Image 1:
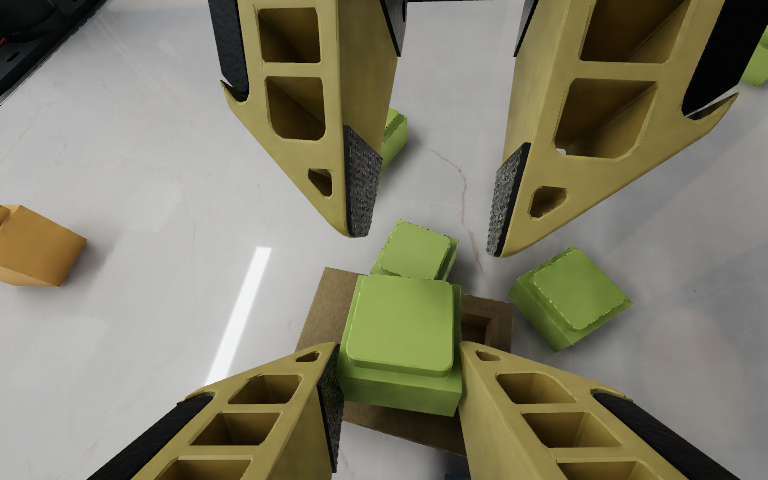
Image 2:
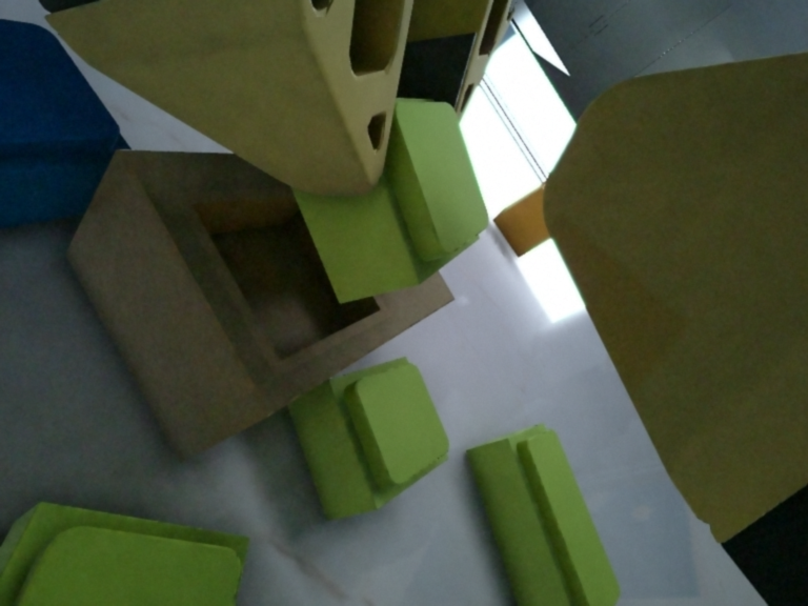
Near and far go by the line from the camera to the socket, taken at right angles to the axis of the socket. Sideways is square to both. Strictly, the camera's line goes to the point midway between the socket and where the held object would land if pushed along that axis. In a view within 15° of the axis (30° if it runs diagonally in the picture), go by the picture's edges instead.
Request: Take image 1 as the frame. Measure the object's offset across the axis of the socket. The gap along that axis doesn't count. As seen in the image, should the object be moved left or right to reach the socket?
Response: Right

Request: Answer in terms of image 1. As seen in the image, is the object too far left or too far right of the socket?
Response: Too far left

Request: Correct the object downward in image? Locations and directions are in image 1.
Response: No

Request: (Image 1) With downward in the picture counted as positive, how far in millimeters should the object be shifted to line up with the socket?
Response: -2.0 mm

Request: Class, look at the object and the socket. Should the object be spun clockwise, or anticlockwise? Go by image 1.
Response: clockwise

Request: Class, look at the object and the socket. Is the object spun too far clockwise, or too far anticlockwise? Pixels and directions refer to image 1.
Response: anticlockwise

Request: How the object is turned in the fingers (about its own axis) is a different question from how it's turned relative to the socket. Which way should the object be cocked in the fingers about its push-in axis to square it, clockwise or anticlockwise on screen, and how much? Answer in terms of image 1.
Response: anticlockwise, 8°

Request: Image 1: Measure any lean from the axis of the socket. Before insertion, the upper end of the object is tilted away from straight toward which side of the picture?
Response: Right

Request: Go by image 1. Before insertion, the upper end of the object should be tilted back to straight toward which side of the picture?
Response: Left

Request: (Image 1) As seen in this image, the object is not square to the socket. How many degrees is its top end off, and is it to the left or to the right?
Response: 4 degrees, to the right

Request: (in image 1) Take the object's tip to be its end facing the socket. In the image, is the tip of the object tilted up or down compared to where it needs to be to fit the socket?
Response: down

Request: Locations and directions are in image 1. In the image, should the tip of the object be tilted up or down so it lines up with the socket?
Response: up
